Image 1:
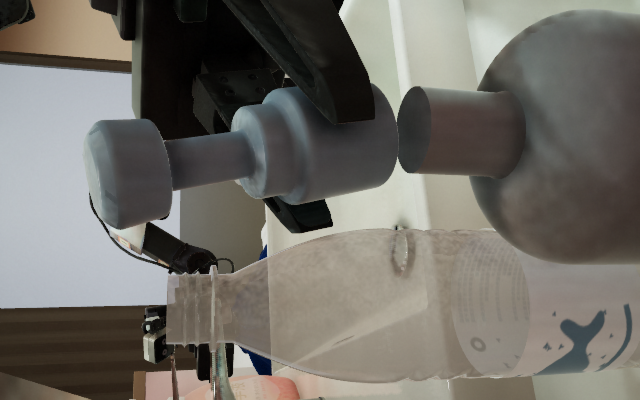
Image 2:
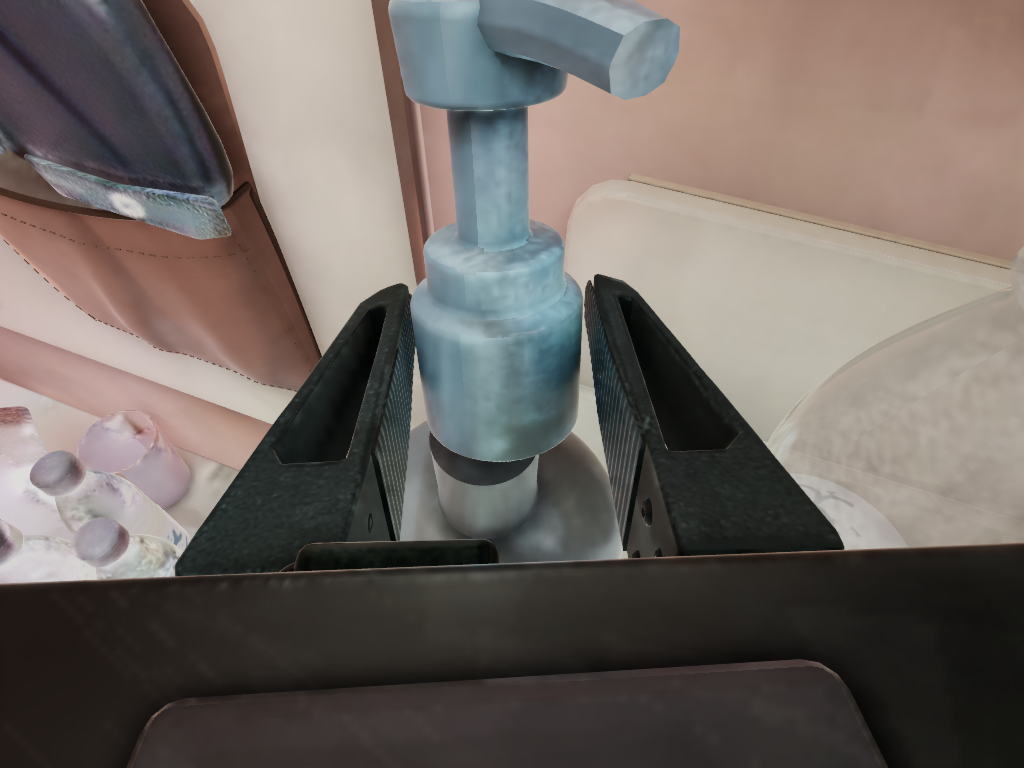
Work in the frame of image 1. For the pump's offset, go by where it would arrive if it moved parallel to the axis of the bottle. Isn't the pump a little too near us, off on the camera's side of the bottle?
No
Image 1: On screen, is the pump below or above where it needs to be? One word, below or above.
below
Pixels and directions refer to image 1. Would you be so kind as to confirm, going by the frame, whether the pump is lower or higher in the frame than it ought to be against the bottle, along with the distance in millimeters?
Lower, 1.9 mm
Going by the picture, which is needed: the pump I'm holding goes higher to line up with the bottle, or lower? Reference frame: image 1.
higher
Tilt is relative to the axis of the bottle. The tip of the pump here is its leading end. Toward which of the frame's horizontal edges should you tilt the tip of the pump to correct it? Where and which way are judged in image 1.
Toward the bottom edge
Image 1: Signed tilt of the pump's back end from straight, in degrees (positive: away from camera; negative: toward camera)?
-15.0°
